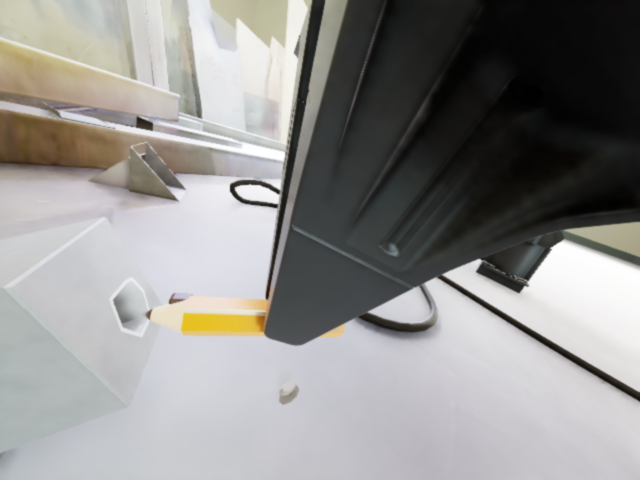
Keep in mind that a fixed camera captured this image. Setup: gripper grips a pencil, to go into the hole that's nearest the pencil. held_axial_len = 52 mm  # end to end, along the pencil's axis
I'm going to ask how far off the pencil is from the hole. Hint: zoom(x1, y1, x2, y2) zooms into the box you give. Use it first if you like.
zoom(20, 110, 340, 430)
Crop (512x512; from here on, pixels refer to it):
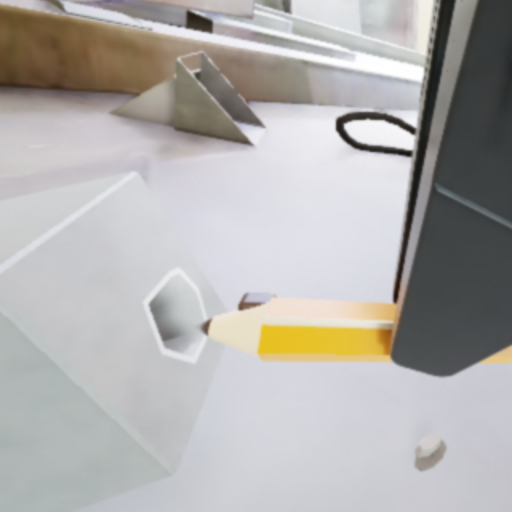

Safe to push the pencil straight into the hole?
Not yet. Swing the pencil's rear end 22 degrees up in the image and 9 degrees closer to the camera, pivoting on its leading end. Move the pencil 2 mm up in the image and 5 mm farther from the camera. Then guide it straight in.

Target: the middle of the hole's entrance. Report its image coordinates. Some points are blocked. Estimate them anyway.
x=180, y=315

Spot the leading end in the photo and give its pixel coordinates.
x=193, y=326

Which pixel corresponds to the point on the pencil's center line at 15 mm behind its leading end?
x=301, y=329

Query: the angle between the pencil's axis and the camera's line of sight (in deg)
72

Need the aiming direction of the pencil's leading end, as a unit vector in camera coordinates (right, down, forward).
[-0.95, -0.13, -0.29]

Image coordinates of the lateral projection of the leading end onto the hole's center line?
x=206, y=307

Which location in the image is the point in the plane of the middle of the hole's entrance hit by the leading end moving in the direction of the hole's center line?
x=165, y=334

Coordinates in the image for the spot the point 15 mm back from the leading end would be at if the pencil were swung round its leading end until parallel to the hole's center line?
x=296, y=296

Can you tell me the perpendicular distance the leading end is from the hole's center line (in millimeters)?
5
